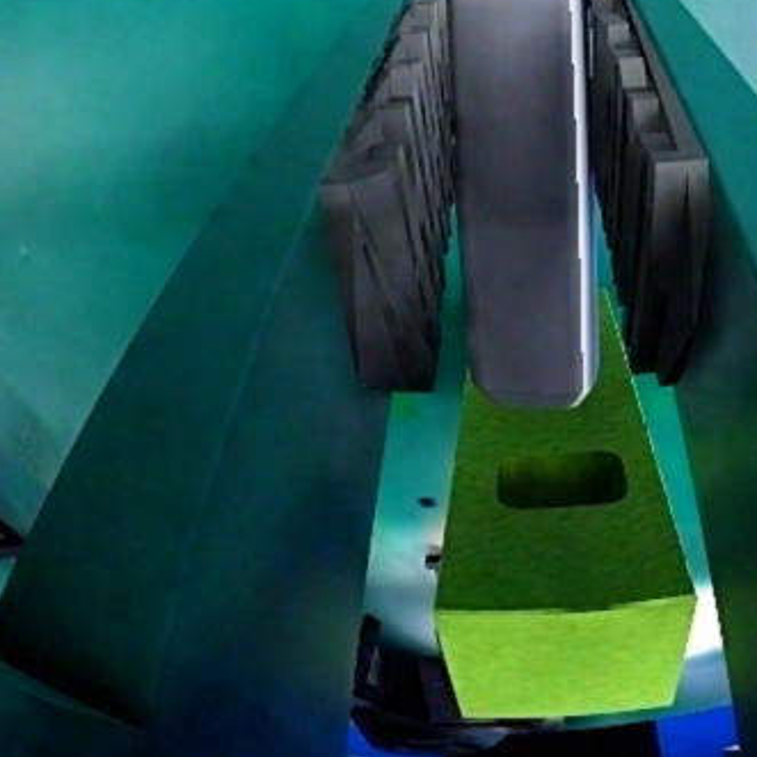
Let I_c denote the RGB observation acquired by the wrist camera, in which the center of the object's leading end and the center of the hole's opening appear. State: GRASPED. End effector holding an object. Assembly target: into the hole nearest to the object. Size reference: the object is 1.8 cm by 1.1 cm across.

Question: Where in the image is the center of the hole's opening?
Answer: (561, 479)
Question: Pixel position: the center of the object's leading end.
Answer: (536, 393)
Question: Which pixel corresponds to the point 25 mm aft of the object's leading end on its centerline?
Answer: (528, 239)
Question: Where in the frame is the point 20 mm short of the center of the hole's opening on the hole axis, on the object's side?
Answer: (558, 381)
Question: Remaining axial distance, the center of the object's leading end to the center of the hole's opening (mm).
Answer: 16.5 mm
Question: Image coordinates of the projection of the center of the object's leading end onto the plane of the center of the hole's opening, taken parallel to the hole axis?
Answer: (540, 471)
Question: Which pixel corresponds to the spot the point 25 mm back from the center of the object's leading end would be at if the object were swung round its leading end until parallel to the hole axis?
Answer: (529, 240)
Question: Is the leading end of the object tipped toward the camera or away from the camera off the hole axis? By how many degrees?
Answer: toward, 0.9°
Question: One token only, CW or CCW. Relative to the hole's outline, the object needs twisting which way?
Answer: CCW
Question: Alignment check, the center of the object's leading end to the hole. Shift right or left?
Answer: right
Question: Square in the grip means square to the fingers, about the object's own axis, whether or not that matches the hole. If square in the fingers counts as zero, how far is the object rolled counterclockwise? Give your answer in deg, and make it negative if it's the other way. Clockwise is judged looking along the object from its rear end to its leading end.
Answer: -10.4
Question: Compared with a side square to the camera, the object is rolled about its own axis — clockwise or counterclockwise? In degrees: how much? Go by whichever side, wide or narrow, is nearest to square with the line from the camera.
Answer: clockwise, 11.7°
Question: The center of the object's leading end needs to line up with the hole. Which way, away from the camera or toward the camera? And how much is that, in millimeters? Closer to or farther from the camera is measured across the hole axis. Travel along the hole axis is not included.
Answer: toward, 2.1 mm
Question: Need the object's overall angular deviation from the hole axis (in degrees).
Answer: 1.0°
